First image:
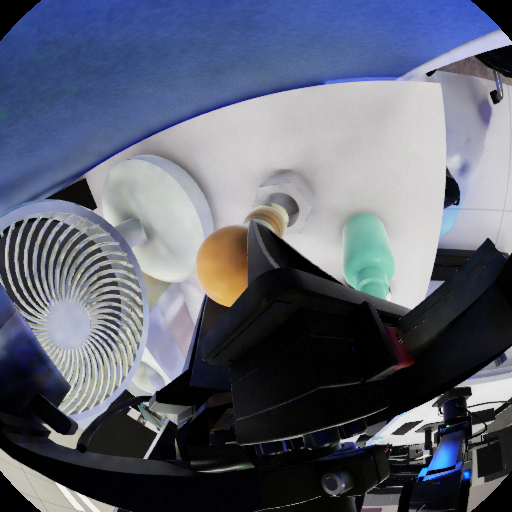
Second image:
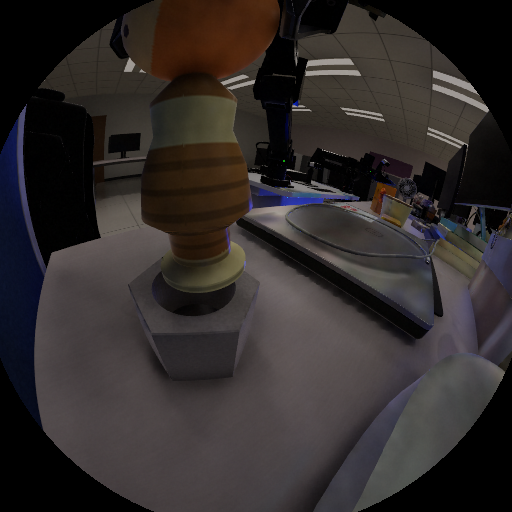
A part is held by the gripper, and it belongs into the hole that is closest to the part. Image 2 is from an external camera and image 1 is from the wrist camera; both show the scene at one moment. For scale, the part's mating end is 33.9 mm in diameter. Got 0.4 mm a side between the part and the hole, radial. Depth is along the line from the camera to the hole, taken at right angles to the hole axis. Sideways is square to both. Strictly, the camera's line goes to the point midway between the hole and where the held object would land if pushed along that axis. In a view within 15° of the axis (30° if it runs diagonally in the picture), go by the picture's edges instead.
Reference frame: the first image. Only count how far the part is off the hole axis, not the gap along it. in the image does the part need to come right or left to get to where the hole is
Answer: right

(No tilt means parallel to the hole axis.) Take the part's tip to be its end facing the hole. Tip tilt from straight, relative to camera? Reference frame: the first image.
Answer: 7° away from the camera.

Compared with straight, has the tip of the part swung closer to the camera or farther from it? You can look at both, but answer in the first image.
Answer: farther

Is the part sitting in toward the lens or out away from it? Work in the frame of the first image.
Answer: out

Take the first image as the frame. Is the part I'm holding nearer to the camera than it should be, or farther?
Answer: It's farther than it should be.

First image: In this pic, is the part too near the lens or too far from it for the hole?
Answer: Too far
